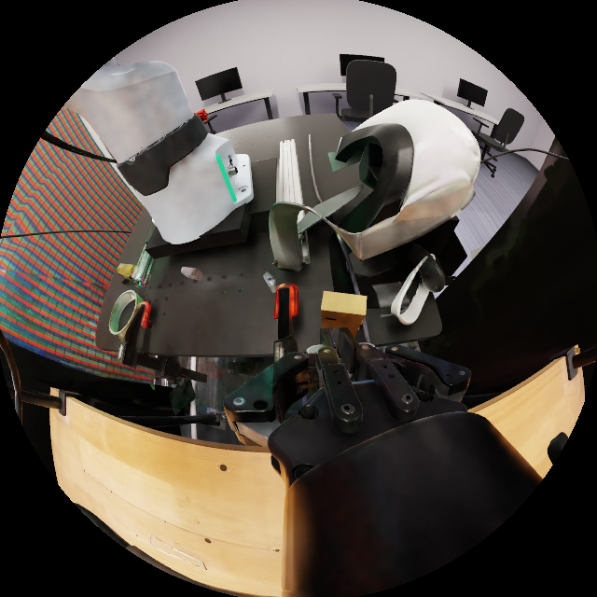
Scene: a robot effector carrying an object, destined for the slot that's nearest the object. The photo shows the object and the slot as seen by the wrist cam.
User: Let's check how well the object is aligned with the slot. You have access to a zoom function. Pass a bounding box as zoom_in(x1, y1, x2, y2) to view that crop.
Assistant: zoom_in(280, 290, 380, 390)
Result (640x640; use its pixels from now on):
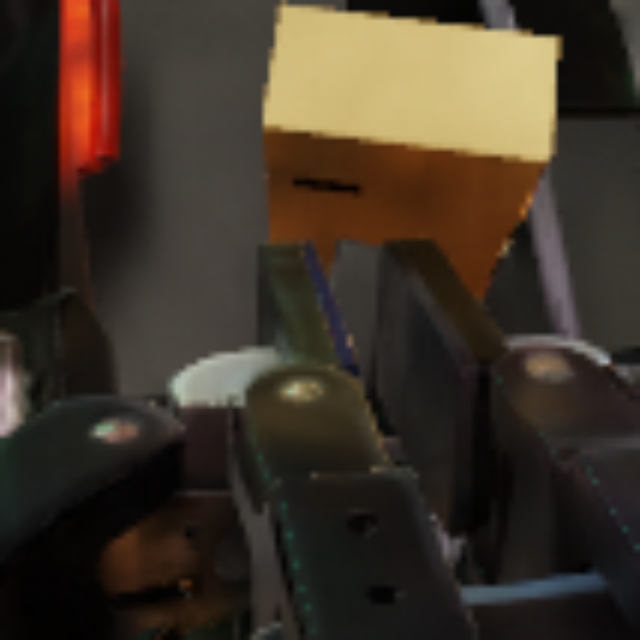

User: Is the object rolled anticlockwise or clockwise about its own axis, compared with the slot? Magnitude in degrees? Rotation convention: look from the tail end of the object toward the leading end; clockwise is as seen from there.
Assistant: Can't tell exactly from this view: somewhere between 20° clockwise and 28° anticlockwise. A closer look or another angle would help.

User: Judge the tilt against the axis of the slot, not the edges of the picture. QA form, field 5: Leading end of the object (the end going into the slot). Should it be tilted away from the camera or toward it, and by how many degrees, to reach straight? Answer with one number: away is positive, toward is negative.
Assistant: 13°

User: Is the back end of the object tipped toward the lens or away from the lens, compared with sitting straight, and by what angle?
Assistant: Away from the lens, 13°
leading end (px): (366, 242)
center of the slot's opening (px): (327, 186)
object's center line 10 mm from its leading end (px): (352, 316)
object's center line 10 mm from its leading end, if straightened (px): (356, 314)
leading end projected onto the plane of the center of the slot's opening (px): (372, 192)
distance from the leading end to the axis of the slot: 6 mm
